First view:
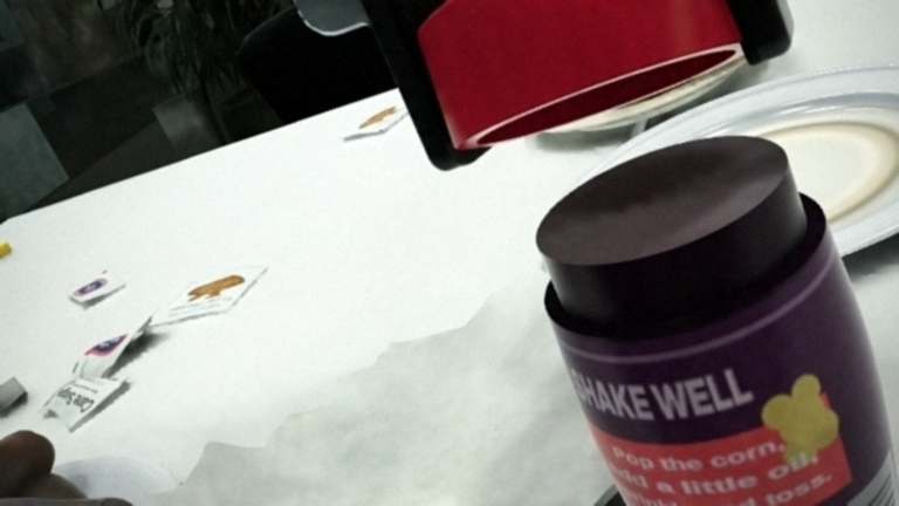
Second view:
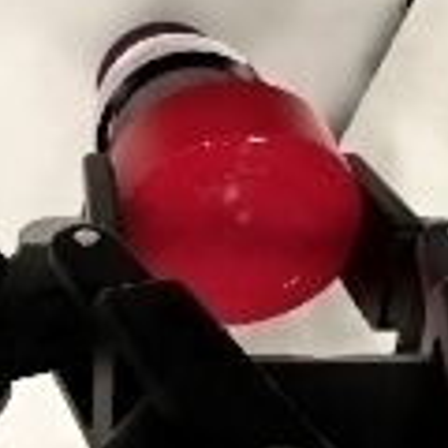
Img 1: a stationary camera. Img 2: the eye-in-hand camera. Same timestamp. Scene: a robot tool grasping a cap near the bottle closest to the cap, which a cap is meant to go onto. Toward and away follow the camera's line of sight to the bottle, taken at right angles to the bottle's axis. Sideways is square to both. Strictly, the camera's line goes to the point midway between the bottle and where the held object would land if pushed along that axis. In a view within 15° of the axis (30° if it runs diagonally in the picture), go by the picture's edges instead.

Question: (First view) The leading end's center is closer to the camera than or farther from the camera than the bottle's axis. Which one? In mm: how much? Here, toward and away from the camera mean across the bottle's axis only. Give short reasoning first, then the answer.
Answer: The first view: leading end at (603, 99), bottle at (656, 195)
The second view: leading end at (218, 179), bottle at (195, 156)
Let g be the gap along the axis, d the offset away from the first view's camera, and s the offset to the right in the first view
s ≈ -2.6 mm
In the first view it looks 17.2 mm out along the axis: 0.93 g + 0.38 d = 17.2
In the second view it looks 6.7 mm out along the axis: 0.26 g + 0.94 d - 0.22 s = 6.7
Solving: g = 17.8 mm, d = 1.6 mm
Answer: 1.6 mm farther
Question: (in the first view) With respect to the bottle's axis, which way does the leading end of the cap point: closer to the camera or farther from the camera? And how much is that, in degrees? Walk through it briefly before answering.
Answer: If it were straight, the cap would be seen about 74° from end-on
It's seen about 95° from end-on
Its rear end leans 95 - 74 = 21° farther from the camera, so its leading end points closer to the camera
Answer: 21° closer
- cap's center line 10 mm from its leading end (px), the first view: (583, 39)
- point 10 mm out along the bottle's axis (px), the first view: (636, 141)
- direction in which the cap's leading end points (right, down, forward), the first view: [0.32, 0.95, 0.00]
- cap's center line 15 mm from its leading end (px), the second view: (231, 224)
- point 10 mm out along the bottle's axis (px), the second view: (200, 167)
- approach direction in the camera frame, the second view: [0.03, -0.27, 0.96]
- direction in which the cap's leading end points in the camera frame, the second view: [-0.03, -0.60, 0.80]
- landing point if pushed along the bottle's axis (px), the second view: (207, 159)
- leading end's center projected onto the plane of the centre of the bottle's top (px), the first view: (640, 198)
